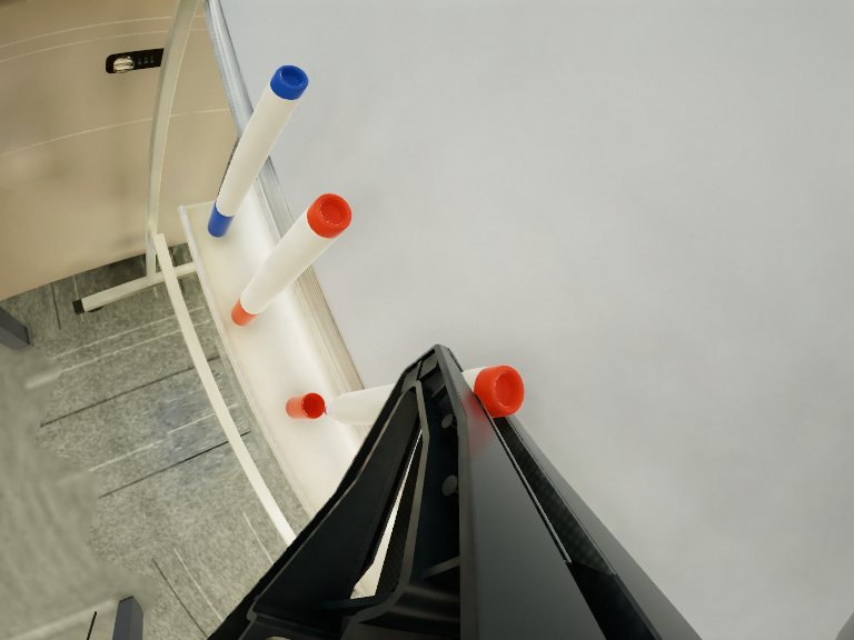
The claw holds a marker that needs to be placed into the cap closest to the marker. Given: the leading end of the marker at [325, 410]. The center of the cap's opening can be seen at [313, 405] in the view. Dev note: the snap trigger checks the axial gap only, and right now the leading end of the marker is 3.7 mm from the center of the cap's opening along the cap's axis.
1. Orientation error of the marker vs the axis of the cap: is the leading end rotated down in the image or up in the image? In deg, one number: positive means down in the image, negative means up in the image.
0

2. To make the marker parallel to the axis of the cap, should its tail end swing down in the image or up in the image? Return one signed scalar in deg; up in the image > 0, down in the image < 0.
0

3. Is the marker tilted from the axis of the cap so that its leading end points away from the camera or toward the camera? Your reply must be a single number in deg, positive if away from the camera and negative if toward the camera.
1

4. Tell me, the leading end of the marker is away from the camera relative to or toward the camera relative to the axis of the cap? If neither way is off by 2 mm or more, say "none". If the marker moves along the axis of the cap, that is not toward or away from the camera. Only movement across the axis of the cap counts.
away

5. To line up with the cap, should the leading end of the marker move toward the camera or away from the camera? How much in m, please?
toward, 0.003 m
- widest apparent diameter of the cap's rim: 22 px
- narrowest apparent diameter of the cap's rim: 21 px
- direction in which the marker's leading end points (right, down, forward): [-0.58, 0.23, 0.78]
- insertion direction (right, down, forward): [-0.60, 0.23, 0.77]
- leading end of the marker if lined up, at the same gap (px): [316, 405]
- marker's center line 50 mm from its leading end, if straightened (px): [392, 404]
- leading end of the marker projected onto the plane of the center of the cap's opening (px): [322, 411]
